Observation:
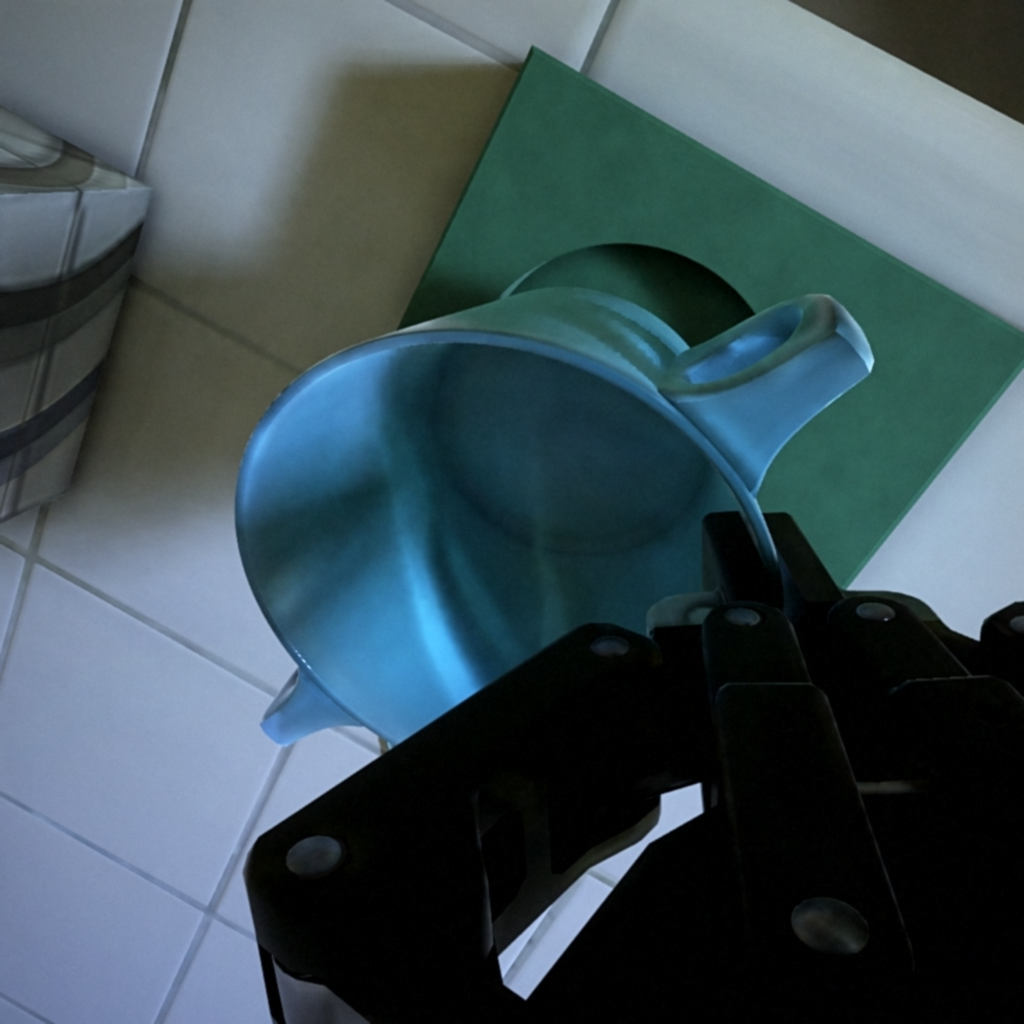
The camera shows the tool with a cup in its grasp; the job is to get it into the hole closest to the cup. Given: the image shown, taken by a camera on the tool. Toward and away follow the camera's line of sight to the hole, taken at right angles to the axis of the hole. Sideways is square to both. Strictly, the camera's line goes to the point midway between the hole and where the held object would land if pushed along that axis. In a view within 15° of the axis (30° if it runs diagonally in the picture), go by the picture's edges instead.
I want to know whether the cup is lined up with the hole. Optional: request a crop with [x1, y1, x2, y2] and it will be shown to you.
[230, 140, 830, 740]
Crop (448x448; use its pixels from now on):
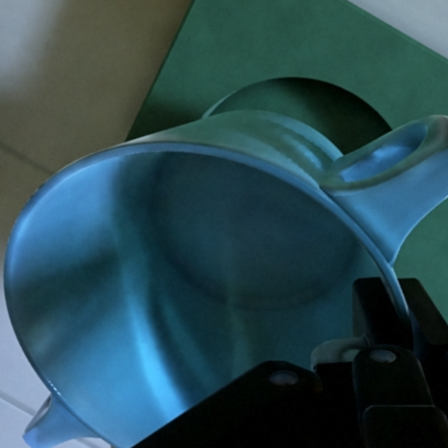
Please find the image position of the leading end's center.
[255, 211]
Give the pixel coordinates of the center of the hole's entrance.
[287, 200]
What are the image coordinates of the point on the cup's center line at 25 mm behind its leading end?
[235, 253]
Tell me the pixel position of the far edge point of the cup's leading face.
[213, 286]
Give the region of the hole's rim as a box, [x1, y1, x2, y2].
[172, 77, 412, 310]
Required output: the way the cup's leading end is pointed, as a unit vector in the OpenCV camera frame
[0.27, -0.54, 0.80]
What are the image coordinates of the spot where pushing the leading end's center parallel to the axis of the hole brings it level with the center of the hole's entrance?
[263, 200]
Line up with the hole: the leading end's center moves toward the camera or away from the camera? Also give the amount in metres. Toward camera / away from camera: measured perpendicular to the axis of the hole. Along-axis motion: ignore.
0.004 m toward
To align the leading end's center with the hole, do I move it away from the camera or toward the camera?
Toward
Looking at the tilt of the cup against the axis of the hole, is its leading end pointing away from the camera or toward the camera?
Toward
